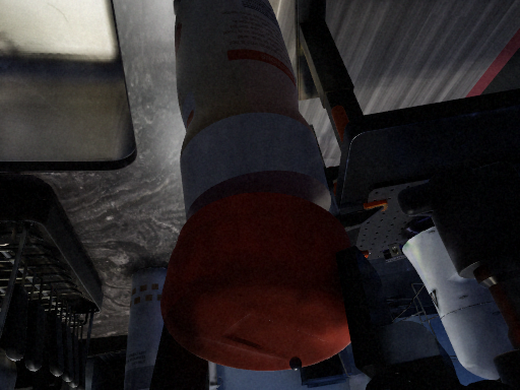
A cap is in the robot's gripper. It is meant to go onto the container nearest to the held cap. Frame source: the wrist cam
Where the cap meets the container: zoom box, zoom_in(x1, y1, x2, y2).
zoom_in(160, 140, 410, 390)
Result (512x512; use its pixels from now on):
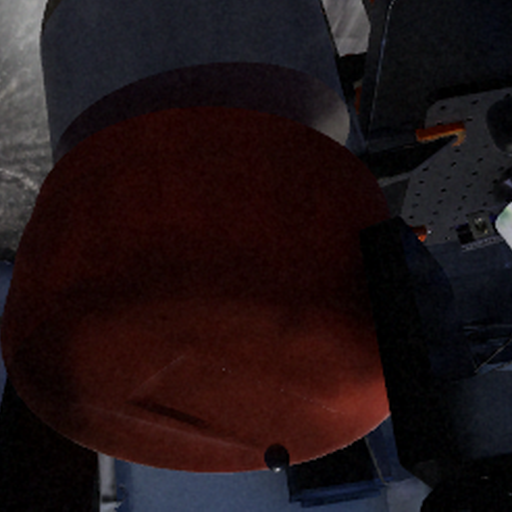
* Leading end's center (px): [211, 237]
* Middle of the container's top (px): [204, 158]
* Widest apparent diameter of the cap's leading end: 354 px
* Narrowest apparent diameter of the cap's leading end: 228 px
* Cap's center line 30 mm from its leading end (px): [208, 375]
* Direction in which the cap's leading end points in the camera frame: [0.02, -0.66, 0.75]
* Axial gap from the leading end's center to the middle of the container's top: 19.1 mm
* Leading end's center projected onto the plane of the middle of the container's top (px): [198, 158]
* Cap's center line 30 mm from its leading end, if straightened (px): [235, 389]

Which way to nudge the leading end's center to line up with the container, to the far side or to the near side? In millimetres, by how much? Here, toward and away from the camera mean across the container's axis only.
Far side, 0.3 mm

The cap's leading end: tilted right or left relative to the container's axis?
Right

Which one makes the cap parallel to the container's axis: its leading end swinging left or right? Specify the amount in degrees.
Left, 8°

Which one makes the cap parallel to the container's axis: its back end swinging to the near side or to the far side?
Far side

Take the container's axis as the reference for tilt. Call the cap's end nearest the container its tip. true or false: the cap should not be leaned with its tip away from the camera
true

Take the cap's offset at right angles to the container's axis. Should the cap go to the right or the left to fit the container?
It should go to the right.

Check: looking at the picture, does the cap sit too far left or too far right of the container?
Too far left
